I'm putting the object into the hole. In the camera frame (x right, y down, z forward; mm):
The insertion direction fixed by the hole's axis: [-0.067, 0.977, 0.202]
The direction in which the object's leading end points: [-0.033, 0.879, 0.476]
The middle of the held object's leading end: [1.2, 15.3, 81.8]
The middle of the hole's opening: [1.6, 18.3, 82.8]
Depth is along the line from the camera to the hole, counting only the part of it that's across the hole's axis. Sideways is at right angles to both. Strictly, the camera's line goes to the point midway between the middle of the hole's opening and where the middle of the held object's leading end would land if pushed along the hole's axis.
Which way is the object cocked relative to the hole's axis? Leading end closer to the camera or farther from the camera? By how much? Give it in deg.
17 degrees farther

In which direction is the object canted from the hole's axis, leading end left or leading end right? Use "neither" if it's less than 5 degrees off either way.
neither

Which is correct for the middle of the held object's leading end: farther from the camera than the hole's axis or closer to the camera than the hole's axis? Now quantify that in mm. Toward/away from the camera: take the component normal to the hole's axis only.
0.4 mm closer

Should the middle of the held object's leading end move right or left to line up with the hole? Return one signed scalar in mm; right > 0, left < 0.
0.6
